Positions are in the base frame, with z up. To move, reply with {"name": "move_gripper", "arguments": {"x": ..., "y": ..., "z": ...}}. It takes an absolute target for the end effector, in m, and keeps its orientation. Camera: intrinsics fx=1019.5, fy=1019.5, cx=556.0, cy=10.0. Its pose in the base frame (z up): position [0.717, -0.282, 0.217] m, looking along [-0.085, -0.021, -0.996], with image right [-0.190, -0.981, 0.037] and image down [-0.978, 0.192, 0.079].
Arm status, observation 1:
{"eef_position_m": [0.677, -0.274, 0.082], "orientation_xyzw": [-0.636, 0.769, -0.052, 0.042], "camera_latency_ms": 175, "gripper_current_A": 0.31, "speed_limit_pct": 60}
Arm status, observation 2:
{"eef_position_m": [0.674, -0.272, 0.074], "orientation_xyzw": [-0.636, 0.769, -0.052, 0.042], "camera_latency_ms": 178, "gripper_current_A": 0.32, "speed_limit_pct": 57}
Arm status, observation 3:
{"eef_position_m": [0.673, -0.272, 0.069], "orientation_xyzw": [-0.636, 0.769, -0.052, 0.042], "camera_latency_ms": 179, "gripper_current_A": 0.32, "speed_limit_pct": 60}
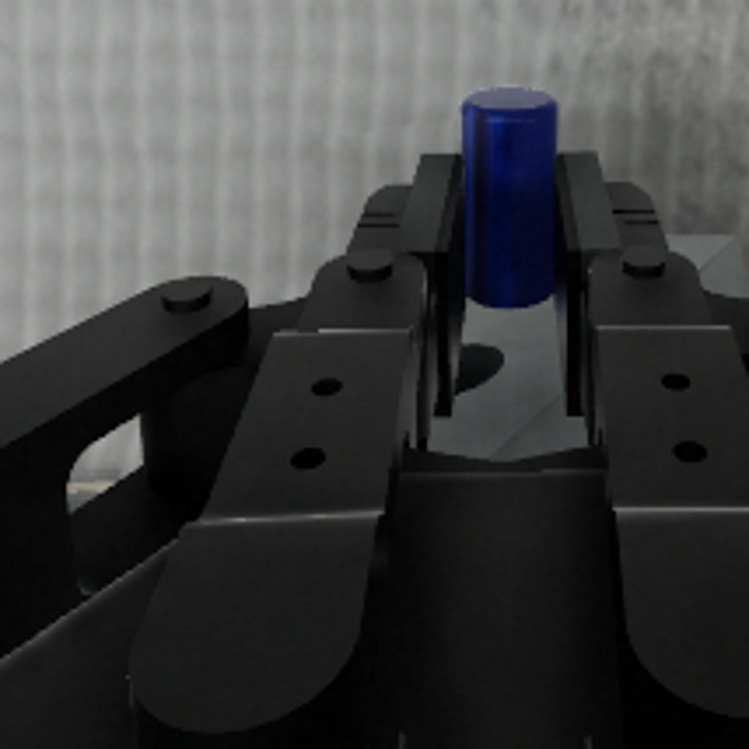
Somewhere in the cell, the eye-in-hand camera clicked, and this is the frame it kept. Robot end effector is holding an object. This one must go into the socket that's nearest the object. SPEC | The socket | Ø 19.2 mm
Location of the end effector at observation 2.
[0.674, -0.272, 0.074]
